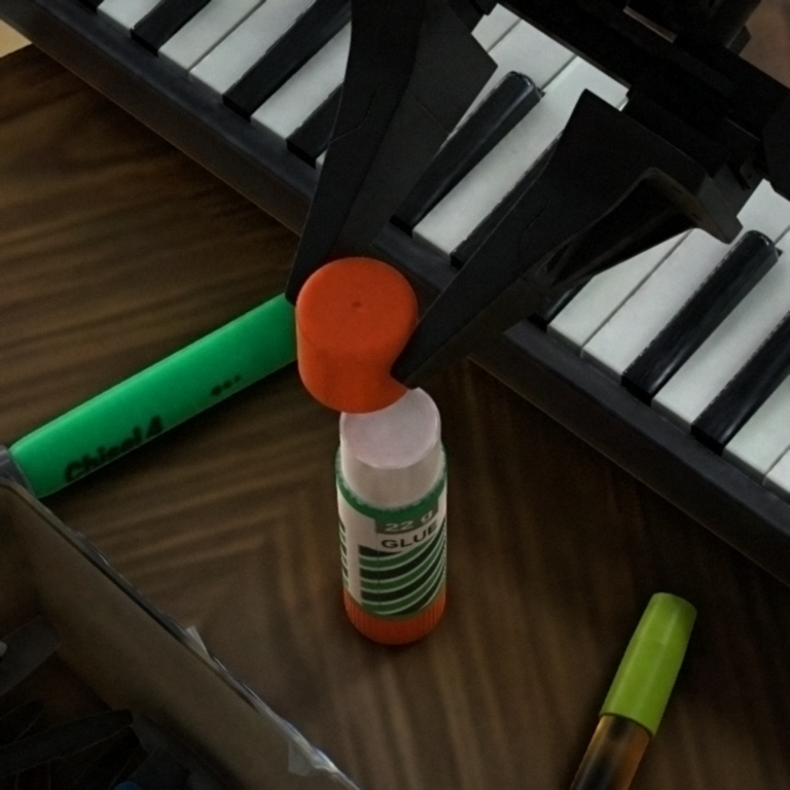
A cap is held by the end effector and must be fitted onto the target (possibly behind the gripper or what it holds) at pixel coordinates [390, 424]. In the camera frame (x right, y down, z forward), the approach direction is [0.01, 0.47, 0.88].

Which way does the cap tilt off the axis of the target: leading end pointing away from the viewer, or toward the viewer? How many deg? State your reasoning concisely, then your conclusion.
If it were straight, the cap would be seen about 29° from end-on
It's seen about 29° from end-on
Its back end leans 29 - 29 = 0°
Answer: 0 deg
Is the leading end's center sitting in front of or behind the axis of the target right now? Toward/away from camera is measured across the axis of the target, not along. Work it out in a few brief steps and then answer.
Leading end at (358, 361), target at (390, 424)
Gap along the axis ≈ 34.5 mm
Pushed straight on, it lands at (361, 435)
Its miss has a component of 10.2 px toward the viewer
Scale that way ≈ 3.93 px/mm
Offset = 10.2 / 3.93 = 2.6 mm
Answer: in front
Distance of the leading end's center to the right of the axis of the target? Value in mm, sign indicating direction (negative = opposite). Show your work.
Leading end at (358, 361), target at (390, 424)
Gap along the axis ≈ 34.5 mm
Pushed straight on, it lands at (361, 435)
Its miss has a component of 28.8 px to the left
Scale that way ≈ 4.43 px/mm
Offset = 28.8 / 4.43 = 6.5 mm
Answer: -6.5
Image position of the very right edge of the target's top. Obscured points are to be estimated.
(441, 422)
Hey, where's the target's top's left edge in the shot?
(339, 425)
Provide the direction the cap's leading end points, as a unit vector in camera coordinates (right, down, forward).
[0.01, 0.48, 0.88]
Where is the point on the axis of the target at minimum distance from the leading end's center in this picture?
(388, 349)
